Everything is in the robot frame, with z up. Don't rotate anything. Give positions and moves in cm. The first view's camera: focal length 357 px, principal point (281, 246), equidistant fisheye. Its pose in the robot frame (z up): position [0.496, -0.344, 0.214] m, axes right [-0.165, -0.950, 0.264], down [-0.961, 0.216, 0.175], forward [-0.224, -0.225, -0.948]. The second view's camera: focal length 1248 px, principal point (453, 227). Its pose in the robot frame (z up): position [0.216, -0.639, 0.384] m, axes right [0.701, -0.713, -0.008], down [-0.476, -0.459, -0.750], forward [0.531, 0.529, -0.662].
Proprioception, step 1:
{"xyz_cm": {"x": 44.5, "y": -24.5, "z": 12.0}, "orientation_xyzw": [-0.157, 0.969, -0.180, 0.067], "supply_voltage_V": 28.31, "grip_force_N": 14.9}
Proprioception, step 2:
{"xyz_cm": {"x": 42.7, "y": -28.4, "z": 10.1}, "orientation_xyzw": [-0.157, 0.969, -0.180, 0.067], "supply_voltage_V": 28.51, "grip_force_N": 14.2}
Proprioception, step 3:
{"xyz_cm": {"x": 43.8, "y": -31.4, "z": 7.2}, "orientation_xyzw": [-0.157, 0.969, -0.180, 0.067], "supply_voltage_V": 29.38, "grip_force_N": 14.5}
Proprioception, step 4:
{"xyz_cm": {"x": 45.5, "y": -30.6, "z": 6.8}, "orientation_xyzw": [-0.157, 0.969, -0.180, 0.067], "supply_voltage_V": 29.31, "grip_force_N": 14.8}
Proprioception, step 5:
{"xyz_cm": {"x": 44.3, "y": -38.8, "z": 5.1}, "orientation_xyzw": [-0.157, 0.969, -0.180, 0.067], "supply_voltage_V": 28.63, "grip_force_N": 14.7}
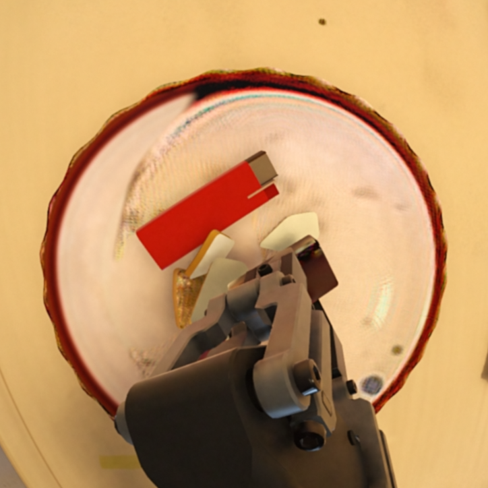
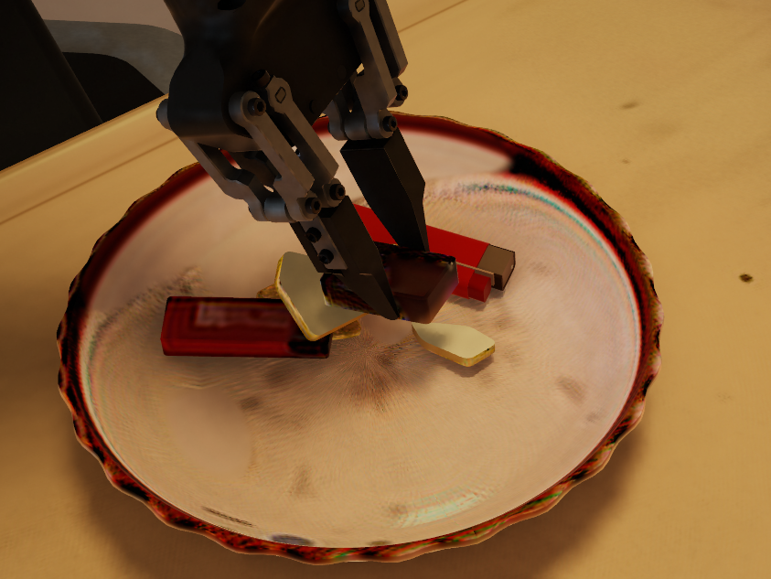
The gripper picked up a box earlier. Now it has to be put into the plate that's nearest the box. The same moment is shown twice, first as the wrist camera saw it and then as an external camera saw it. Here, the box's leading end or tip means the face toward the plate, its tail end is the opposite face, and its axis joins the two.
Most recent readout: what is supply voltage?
28.63 V

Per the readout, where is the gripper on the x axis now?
44.3

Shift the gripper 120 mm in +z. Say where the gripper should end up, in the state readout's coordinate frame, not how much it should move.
{"x": 44.3, "y": -38.8, "z": 17.1}

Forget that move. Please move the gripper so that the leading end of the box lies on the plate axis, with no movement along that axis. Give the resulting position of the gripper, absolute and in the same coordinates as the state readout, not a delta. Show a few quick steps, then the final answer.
Now at {"x": 44.3, "y": -38.8, "z": 5.1}
Move by {"x": -0.7, "y": 0.7, "z": 0.0}
x: 44.3 - 0.7 = 43.6
y: -38.8 + 0.7 = -38.1
z: 5.1 + 0.0 = 5.1
Final answer: {"x": 43.6, "y": -38.1, "z": 5.1}
